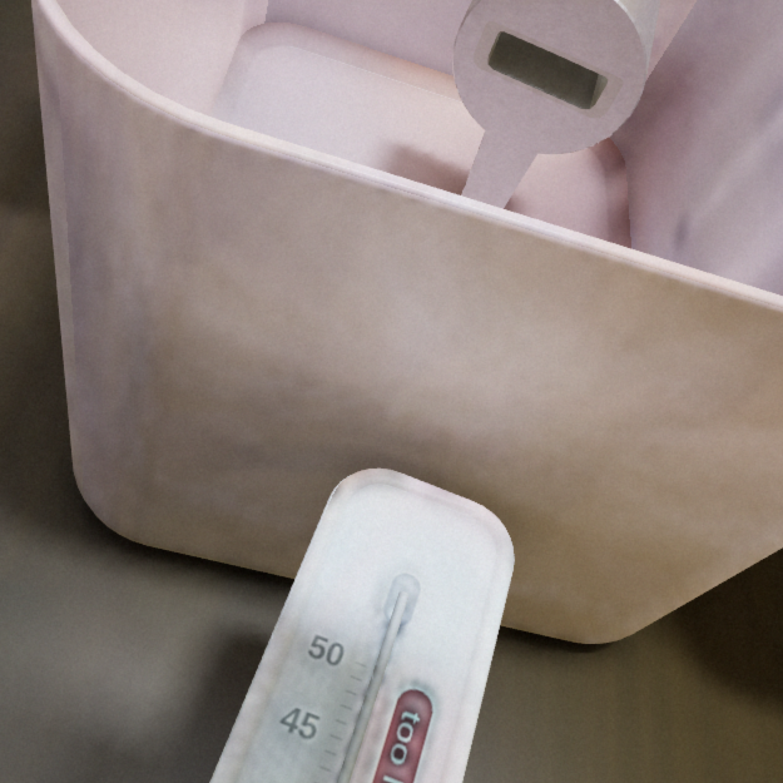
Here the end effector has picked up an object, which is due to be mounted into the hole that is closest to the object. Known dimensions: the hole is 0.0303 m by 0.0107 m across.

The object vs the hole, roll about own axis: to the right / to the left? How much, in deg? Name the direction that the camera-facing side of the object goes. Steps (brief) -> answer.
Across its leading end, its midline runs from [365, 473] to [494, 524]
Matched to the hole, that would run from [366, 471] to [493, 526]
So it's rolled about 3° to the left
=> 3° left

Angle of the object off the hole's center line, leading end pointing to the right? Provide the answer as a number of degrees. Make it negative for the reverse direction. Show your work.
Leading end at [430, 499]
30 mm back along its center line: [372, 674]
If it were straight, that would be at [375, 676]
The difference has a component of 3.4 px to the left
At about 7.28 px/mm, that's 3.4 / 7.28 = 0.5 mm
Its tail end leans asin(0.5 / 30) = 1° that way, so its leading end points to the right
=> 1

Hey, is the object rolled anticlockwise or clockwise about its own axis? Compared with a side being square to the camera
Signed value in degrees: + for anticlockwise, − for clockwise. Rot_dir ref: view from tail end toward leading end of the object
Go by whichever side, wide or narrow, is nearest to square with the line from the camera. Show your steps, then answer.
Across its leading end, its midline runs from [365, 473] to [494, 524]
Square to the camera, that would run from [365, 477] to [496, 521]
So it's rolled about 5° clockwise
=> -5

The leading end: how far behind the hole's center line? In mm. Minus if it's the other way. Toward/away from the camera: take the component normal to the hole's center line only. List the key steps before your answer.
Leading end at [430, 499], hole at [546, 71]
Gap along the axis ≈ 132.8 mm
Pushed straight in, it lands at [563, 67]
Its miss has a component of 8.6 px toward the viewer
Scale that way ≈ 3.71 px/mm
Offset = 8.6 / 3.71 = 2.3 mm
=> -2.3

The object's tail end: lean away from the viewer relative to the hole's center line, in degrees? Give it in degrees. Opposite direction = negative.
-1
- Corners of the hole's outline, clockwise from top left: [499, 29], [610, 78], [590, 112], [484, 65]
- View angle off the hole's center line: 30°
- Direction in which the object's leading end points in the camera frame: [0.29, -0.73, 0.62]
